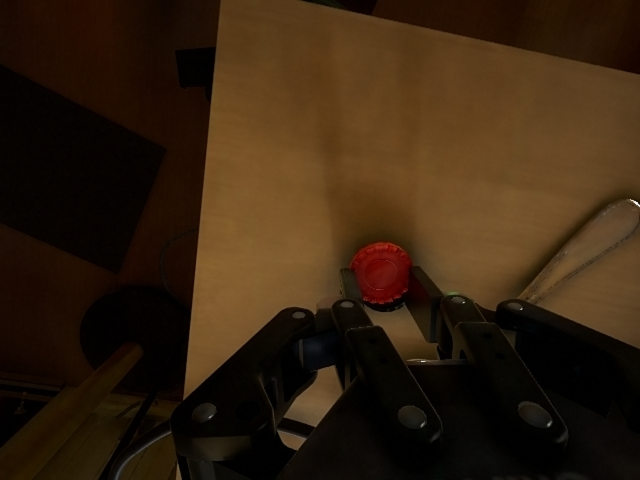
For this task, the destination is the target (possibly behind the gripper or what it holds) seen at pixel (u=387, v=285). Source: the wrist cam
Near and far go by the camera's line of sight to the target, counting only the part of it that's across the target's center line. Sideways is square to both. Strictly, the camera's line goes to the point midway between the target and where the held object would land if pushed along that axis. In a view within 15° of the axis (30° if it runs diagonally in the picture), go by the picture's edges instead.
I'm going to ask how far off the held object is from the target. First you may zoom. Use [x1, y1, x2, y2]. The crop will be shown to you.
[300, 190, 460, 350]
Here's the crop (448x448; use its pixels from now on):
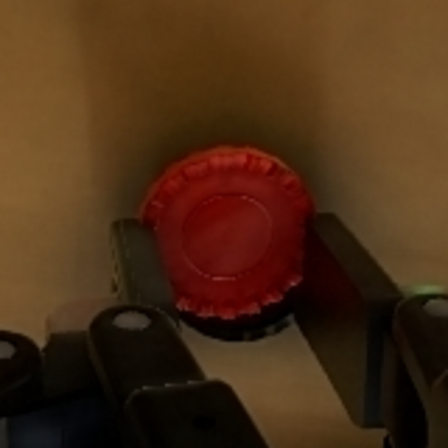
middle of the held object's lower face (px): [223, 227]
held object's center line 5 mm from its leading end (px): [229, 239]
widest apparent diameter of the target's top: 172 px
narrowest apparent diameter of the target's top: 156 px
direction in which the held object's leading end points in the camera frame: [-0.04, -0.32, 0.95]
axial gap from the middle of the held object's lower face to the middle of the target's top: 3 mm
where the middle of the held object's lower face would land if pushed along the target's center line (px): [219, 221]
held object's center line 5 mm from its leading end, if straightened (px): [228, 237]

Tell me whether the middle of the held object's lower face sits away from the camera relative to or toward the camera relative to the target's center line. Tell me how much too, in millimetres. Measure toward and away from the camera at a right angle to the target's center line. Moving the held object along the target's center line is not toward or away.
toward, 10 mm

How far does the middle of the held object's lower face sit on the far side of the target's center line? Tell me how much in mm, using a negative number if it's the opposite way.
-10

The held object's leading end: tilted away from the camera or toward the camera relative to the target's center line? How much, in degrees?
toward, 3.8°
